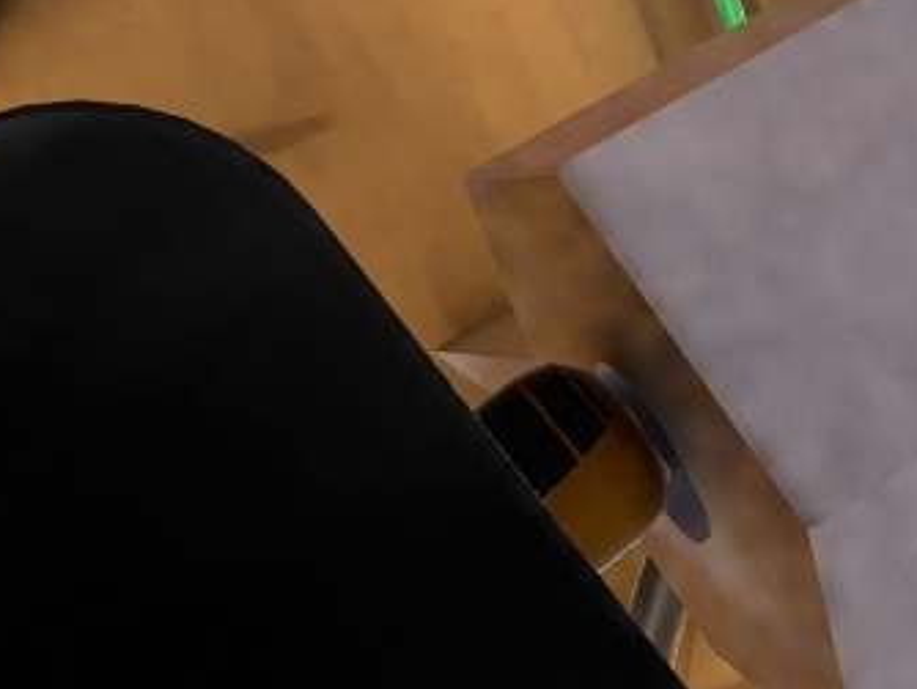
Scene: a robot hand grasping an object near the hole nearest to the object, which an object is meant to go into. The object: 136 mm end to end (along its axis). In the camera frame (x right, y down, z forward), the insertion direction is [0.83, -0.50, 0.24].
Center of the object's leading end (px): (634, 415)
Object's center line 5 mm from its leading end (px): (583, 456)
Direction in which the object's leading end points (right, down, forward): [0.78, -0.61, 0.11]
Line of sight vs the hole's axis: 78°

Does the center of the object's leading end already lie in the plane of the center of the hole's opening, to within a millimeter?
Yes
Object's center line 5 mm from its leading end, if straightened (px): (579, 449)
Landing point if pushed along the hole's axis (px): (640, 412)

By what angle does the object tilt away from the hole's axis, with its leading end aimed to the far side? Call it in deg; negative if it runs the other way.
-8

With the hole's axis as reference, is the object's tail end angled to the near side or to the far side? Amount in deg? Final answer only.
Far side, 8°

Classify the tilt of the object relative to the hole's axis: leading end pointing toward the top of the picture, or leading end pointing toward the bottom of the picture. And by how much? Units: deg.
Up, 7°

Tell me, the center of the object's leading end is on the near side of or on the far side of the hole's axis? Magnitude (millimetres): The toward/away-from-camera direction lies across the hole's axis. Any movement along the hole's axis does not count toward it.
Near side, 5.0 mm

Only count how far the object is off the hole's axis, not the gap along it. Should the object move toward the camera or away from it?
away
